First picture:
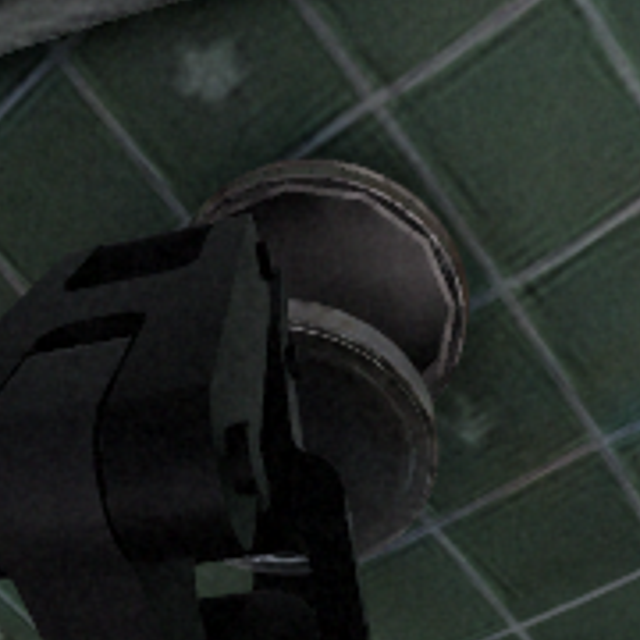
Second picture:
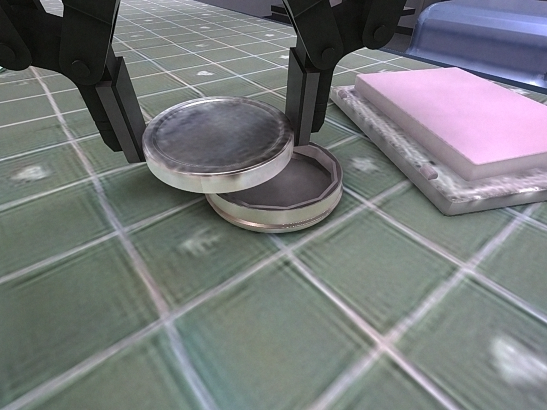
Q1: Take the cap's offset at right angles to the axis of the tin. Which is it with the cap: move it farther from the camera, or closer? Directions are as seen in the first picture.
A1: Move it closer to the camera, 25.0 mm.

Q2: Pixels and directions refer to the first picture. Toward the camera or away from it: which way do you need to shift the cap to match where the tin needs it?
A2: Toward

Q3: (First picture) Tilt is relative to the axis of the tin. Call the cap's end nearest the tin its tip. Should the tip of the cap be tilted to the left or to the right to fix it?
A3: The tip should be tilted to the right.
